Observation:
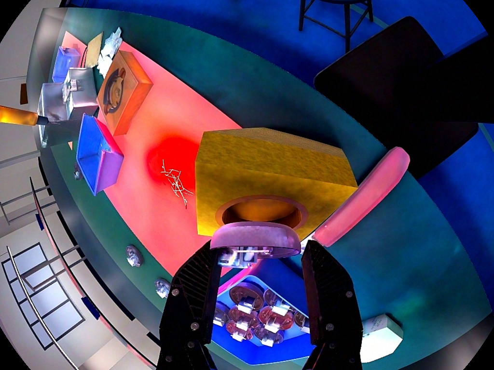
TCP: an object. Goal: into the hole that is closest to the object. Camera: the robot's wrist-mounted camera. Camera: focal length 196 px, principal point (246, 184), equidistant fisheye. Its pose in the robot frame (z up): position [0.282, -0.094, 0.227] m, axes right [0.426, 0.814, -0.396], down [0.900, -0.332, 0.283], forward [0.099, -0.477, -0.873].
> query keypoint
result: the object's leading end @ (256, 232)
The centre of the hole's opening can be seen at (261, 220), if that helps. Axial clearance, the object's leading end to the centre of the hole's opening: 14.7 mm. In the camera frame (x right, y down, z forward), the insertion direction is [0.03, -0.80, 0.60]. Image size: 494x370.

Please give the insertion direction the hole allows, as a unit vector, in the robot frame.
[-0.65, 0.00, -0.76]
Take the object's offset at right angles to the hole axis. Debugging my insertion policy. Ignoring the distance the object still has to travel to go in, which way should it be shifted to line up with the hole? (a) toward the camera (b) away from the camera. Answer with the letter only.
b
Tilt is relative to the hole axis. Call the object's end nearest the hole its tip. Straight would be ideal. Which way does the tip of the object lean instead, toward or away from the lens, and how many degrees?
Toward the lens, 9.1°
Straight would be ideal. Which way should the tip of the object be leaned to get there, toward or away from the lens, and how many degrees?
Away from the lens, 9.1°
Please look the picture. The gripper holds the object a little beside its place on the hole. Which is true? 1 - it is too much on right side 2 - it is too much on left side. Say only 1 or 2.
2
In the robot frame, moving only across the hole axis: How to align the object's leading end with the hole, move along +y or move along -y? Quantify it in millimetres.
1.9 mm -y
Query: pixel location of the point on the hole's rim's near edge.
(262, 199)
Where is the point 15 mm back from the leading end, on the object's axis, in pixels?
(255, 252)
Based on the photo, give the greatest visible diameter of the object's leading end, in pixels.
77
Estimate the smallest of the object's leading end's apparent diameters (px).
19
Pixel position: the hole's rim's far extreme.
(261, 235)
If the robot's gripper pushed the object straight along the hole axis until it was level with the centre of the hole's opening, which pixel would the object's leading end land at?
(256, 214)
